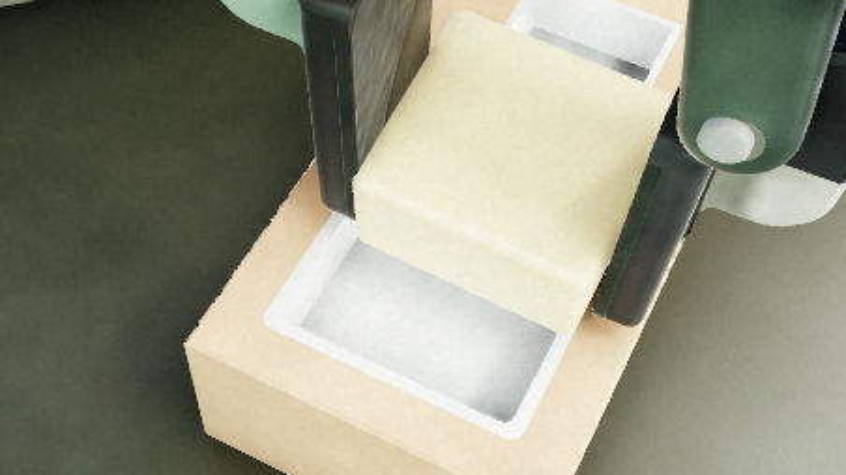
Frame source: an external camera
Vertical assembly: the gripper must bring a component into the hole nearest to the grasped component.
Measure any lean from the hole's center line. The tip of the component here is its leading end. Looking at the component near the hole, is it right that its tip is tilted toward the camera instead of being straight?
No
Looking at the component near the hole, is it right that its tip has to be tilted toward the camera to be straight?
Yes
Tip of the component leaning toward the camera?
No
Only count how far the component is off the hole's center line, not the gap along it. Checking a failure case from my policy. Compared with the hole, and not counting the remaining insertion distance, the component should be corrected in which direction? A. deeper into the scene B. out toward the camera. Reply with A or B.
B
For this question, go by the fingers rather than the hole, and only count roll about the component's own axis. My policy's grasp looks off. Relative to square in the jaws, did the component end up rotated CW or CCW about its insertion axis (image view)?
CW
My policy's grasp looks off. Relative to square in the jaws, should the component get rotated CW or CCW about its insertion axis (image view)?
CCW
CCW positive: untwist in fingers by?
+2°
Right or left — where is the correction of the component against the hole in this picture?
Left
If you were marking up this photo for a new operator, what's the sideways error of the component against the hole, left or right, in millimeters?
Right, 7 mm
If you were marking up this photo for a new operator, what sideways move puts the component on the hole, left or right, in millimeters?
Left, 7 mm
